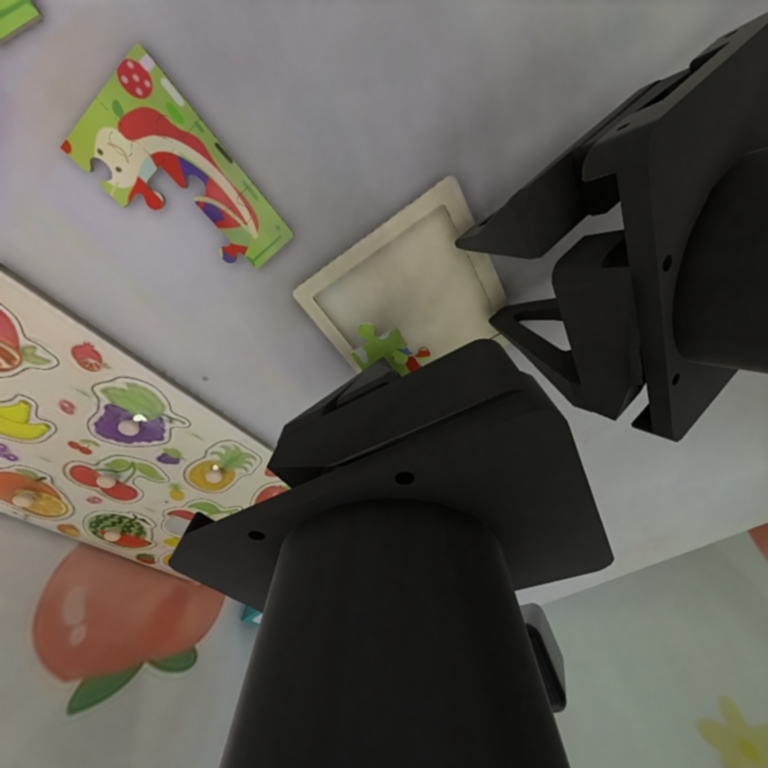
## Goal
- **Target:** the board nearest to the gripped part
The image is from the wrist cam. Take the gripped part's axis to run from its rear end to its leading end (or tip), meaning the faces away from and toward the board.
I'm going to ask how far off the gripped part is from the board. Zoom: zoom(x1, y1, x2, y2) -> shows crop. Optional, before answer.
zoom(130, 120, 550, 540)
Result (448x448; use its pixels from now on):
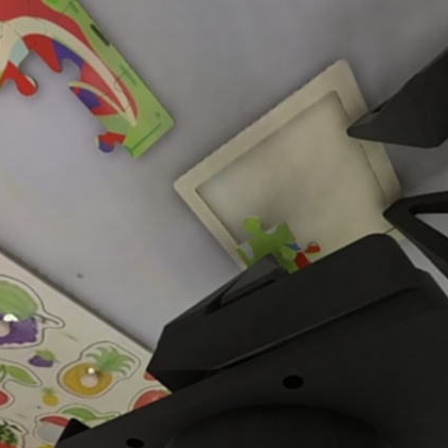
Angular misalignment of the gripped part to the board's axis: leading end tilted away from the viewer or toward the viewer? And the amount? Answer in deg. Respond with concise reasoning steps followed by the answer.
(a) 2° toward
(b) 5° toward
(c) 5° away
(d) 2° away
Leading end at (274, 257)
10 mm back along its center line: (273, 266)
If it were straight, that would be at (276, 267)
The difference has a component of 1.7 px toward the viewer
At about 1.8 px/mm, that's 1.7 / 1.8 = 0.9 mm
Its rear end leans asin(0.9 / 10) = 5° that way, so its leading end points away from the viewer
Answer: c
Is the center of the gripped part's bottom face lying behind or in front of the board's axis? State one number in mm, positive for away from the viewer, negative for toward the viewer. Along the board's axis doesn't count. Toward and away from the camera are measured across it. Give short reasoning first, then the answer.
Leading end at (274, 257), board at (302, 206)
Gap along the axis ≈ 36.0 mm
Pushed straight on, it lands at (269, 230)
Its miss has a component of 11.7 px away from the viewer
Scale that way ≈ 1.58 px/mm
Offset = 11.7 / 1.58 = 7.4 mm
Answer: +7.4
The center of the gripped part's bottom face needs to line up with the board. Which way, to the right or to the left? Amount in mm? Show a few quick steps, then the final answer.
Leading end at (274, 257), board at (302, 206)
Gap along the axis ≈ 36.0 mm
Pushed straight on, it lands at (269, 230)
Its miss has a component of 37.7 px to the left
Scale that way ≈ 1.68 px/mm
Offset = 37.7 / 1.68 = 22.4 mm
Answer: right, 22.4 mm
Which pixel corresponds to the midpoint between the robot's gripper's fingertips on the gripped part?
(273, 263)
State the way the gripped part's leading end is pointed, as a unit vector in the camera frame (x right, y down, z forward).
[0.09, -0.49, 0.87]
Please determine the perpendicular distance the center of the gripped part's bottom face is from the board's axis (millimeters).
23.6 mm
